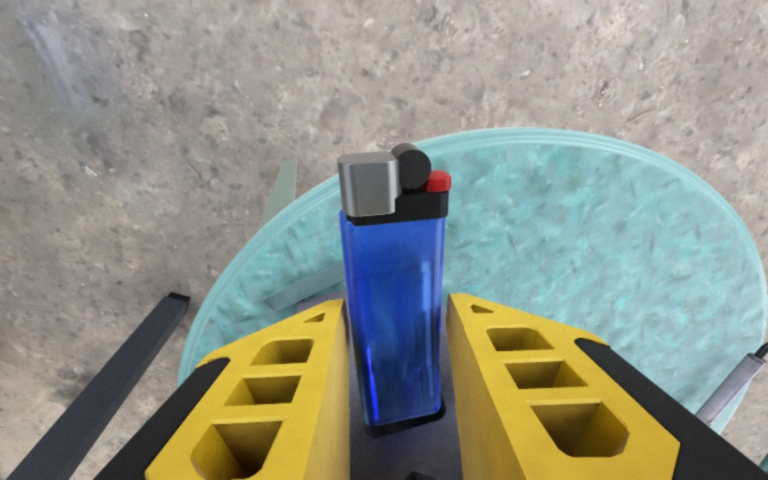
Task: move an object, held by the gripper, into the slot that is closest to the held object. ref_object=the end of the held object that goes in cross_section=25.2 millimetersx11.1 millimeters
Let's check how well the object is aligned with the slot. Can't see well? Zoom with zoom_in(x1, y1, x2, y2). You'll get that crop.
zoom_in(100, 20, 560, 480)
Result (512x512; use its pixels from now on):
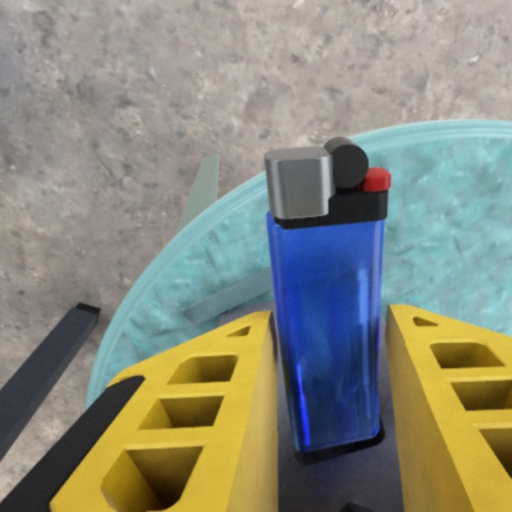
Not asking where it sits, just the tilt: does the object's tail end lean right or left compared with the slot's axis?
right
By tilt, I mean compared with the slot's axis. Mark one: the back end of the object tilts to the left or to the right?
right
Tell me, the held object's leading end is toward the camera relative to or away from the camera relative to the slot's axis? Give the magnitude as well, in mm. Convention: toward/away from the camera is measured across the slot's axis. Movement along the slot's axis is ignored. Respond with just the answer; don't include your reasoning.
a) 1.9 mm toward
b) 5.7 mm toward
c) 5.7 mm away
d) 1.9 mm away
a
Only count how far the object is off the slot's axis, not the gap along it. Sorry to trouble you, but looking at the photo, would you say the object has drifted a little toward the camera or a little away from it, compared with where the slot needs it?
toward
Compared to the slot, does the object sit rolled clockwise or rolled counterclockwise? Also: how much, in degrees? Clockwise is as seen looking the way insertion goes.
counterclockwise, 3°
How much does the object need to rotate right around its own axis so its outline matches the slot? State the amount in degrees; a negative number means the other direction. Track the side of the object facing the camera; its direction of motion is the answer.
-3
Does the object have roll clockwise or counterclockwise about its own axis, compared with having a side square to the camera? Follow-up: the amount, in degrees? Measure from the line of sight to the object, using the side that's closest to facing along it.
counterclockwise, 10°
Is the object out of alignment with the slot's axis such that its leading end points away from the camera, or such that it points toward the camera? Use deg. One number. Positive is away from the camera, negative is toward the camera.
+3
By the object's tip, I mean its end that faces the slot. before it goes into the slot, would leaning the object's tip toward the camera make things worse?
no
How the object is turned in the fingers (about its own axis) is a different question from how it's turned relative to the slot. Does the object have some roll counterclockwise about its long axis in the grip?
yes
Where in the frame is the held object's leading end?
(334, 430)
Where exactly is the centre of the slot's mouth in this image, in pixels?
(338, 435)
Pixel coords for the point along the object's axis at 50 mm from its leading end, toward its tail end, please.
(330, 280)
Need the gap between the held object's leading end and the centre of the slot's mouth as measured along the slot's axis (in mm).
5.0 mm
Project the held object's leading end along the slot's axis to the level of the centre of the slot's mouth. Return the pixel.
(338, 441)
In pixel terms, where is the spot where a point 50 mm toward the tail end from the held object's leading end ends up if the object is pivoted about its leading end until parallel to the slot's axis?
(284, 285)
